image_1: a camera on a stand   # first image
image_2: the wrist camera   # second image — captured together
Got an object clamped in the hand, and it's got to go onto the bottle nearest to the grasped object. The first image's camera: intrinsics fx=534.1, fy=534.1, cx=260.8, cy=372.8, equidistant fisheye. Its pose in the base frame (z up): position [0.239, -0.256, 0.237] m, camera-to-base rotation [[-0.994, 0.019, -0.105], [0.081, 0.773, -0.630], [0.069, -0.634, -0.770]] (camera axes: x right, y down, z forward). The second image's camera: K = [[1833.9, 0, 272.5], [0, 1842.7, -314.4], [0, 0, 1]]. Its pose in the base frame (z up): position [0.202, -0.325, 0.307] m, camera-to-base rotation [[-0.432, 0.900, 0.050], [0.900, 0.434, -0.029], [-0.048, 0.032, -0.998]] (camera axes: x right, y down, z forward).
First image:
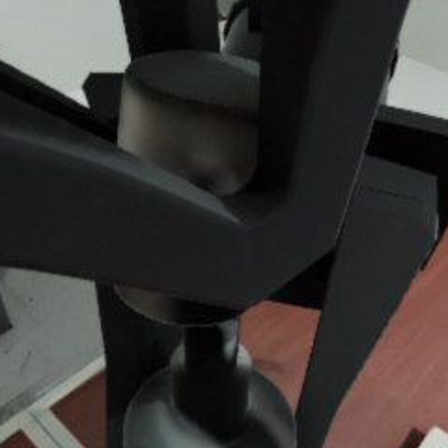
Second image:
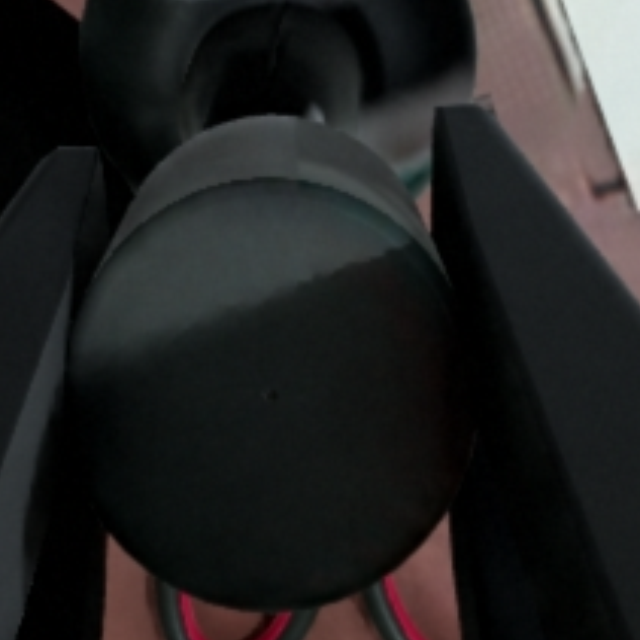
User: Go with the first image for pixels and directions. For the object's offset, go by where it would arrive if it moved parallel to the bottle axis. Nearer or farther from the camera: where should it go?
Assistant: farther

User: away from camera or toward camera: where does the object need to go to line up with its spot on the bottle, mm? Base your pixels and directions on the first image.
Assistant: away from camera, 3.2 mm

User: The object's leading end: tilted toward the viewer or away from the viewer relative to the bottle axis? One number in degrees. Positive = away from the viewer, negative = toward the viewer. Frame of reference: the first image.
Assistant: -1

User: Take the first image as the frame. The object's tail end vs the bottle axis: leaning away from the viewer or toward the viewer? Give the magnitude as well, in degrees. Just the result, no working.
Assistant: Away, 1°

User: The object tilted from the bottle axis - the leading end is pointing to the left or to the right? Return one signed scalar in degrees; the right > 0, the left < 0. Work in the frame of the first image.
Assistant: -9

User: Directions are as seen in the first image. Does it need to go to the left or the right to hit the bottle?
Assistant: right

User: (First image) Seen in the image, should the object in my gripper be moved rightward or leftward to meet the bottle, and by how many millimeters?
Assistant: Rightward, 3.6 mm
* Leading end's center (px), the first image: (185, 275)
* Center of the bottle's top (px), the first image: (211, 313)
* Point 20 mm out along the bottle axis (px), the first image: (212, 203)
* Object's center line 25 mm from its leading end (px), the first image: (216, 102)
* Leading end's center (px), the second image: (273, 278)
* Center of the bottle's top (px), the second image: (261, 159)
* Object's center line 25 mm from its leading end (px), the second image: (270, 379)
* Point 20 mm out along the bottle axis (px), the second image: (242, 257)
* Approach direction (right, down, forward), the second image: [0.05, -0.03, 1.00]
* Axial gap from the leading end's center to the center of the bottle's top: 0.0105 m
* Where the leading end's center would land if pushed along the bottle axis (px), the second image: (280, 225)
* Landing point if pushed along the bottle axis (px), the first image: (188, 329)
